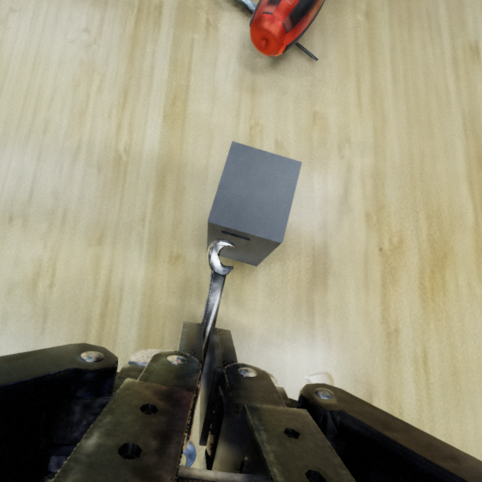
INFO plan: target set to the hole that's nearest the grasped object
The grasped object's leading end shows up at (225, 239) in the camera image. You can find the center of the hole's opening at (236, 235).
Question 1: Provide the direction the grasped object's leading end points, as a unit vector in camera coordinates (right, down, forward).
[0.21, -0.98, -0.01]

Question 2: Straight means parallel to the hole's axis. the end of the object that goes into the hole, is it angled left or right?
left

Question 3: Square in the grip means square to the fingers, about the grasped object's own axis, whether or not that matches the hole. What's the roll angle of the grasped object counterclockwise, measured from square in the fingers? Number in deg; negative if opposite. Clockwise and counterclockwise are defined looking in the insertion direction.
-12

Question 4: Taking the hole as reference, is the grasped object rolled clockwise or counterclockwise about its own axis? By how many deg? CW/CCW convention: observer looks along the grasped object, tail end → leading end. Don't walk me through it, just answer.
Clockwise, 16°

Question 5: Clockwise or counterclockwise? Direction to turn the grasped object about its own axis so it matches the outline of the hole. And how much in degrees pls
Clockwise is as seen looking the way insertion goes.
Counterclockwise, 16°

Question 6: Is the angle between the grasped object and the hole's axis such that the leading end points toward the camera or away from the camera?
Toward

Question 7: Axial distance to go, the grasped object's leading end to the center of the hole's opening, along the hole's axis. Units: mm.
3.5 mm

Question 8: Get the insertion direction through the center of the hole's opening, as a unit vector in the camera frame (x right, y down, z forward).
[0.26, -0.93, 0.25]
